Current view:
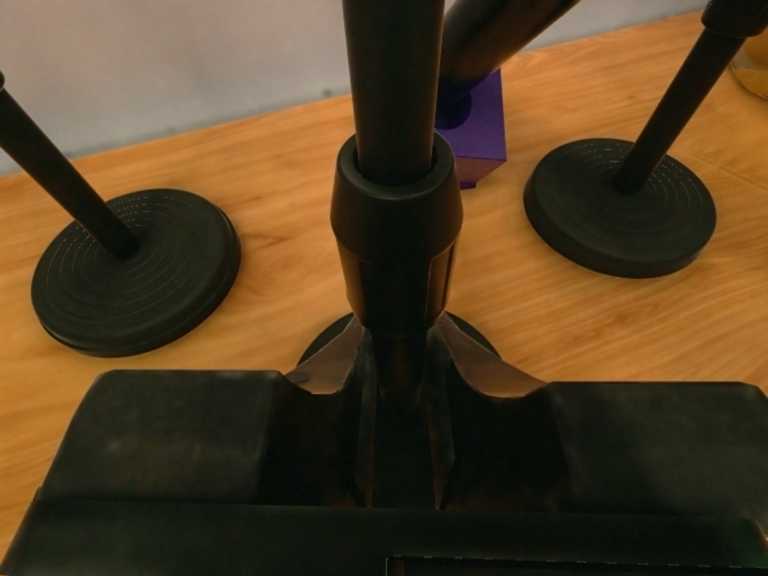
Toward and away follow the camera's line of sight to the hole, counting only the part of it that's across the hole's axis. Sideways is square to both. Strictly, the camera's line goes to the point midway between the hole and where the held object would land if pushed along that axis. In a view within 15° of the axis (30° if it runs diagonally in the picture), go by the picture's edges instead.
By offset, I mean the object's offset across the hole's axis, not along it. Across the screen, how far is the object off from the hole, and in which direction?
7.8 mm to the left
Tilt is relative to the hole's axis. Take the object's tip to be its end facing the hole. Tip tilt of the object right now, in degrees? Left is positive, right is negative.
+7°
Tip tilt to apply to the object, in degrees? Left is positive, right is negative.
-7°
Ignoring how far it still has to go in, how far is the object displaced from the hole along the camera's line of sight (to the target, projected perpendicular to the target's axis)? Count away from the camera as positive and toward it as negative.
+4.6 mm
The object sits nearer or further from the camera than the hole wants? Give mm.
Further, 4.6 mm.
